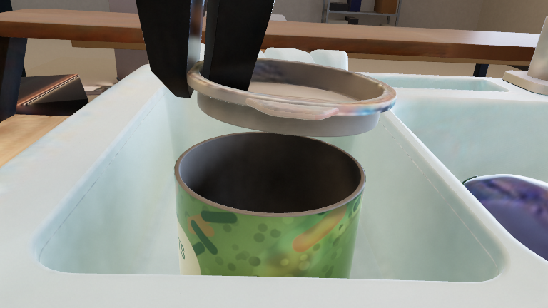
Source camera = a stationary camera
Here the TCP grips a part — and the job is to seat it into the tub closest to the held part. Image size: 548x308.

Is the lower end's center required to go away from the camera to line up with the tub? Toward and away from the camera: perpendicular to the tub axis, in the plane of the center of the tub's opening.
no
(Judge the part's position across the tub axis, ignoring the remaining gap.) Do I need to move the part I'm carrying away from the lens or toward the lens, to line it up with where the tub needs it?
I need to move it toward the lens.
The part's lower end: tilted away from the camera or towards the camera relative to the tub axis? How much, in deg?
towards, 2°
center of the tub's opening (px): (270, 164)
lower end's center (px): (287, 107)
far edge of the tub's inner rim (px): (273, 132)
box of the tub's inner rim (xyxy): [180, 132, 360, 213]
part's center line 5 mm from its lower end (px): (289, 92)
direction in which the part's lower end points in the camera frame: [-0.11, 0.92, 0.38]
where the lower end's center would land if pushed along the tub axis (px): (284, 161)
